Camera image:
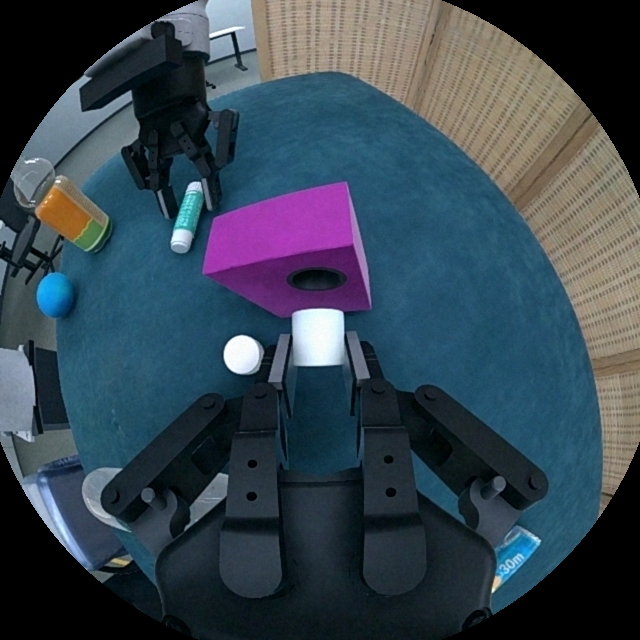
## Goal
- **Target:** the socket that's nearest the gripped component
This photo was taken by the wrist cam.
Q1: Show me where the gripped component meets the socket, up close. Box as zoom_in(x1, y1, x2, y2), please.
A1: zoom_in(220, 230, 390, 400)
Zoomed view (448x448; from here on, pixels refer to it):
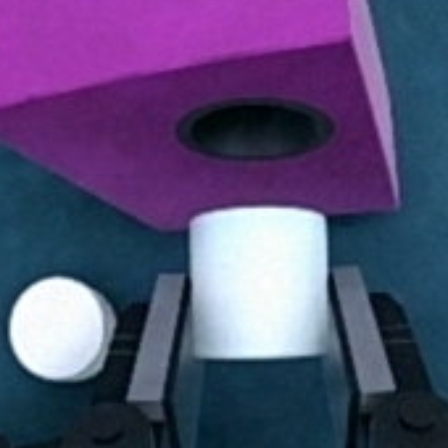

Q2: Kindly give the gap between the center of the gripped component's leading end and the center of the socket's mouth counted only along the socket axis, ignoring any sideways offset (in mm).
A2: 18.7 mm

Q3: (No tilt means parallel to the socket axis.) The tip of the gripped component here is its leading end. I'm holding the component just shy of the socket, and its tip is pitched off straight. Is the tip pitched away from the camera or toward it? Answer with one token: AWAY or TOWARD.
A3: TOWARD

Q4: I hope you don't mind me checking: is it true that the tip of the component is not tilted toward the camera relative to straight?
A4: No

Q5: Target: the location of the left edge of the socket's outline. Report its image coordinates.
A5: (189, 134)

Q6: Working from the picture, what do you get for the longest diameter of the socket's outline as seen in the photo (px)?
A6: 130 px

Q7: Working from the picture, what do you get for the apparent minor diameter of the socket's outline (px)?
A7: 52 px

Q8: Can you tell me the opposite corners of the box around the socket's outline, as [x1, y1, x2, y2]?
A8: [189, 104, 319, 156]

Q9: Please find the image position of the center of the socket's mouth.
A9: (254, 133)

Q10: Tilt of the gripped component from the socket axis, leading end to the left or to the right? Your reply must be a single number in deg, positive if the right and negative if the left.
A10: 0

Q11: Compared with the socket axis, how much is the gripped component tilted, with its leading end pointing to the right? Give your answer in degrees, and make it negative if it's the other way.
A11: 0

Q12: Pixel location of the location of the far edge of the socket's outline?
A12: (255, 156)

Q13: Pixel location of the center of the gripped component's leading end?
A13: (257, 221)

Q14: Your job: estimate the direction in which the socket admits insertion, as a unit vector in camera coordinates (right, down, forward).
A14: [-0.02, -0.97, 0.24]

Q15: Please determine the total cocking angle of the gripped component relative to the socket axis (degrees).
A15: 4°
